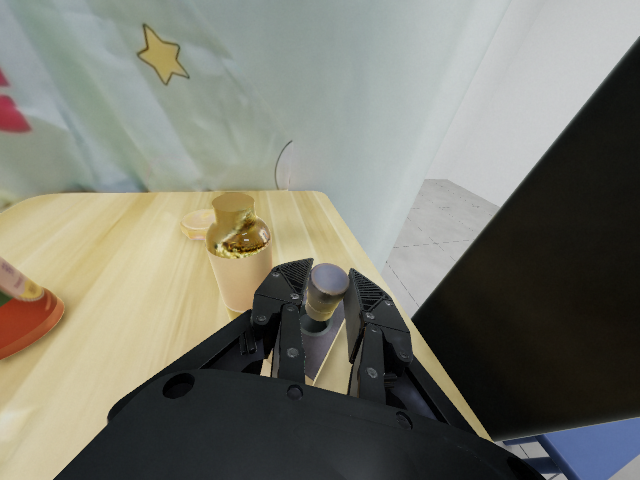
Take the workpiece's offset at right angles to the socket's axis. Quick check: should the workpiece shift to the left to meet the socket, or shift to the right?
It should shift to the left.
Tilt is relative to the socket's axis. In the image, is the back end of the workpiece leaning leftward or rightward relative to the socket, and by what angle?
Rightward, 4°
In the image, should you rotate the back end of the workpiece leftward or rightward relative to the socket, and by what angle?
Leftward, 4°
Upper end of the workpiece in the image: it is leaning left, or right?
right
